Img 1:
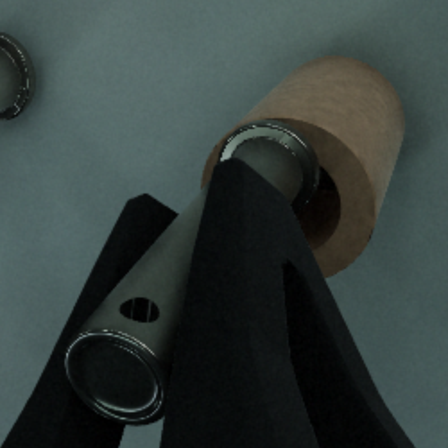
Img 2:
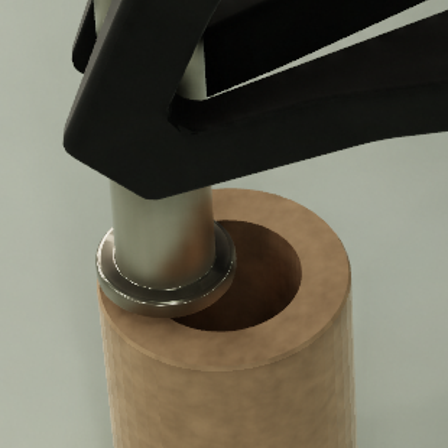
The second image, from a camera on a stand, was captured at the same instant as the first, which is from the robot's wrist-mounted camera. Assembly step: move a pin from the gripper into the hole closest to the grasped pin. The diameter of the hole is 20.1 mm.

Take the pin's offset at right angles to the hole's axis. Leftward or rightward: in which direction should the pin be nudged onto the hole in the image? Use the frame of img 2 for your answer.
Rightward
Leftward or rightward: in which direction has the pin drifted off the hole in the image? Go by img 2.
Leftward
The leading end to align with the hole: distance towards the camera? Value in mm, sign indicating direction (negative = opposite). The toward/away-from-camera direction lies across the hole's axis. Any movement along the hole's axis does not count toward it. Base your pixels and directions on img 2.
1
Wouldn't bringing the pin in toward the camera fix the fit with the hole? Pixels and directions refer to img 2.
Yes
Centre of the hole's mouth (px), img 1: (285, 204)
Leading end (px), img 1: (270, 167)
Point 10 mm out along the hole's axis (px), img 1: (270, 227)
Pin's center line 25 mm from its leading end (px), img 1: (225, 228)
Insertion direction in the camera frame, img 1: [0.22, -0.36, 0.91]
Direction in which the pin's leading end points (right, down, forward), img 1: [0.21, -0.37, 0.90]
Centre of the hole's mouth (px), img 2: (223, 275)
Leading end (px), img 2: (166, 270)
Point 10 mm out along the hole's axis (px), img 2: (219, 219)
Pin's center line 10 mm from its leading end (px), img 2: (162, 214)
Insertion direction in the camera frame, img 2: [0.07, 0.69, 0.72]
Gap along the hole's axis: 0 mm
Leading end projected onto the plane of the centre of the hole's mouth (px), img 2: (166, 271)
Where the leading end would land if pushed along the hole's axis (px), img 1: (270, 166)
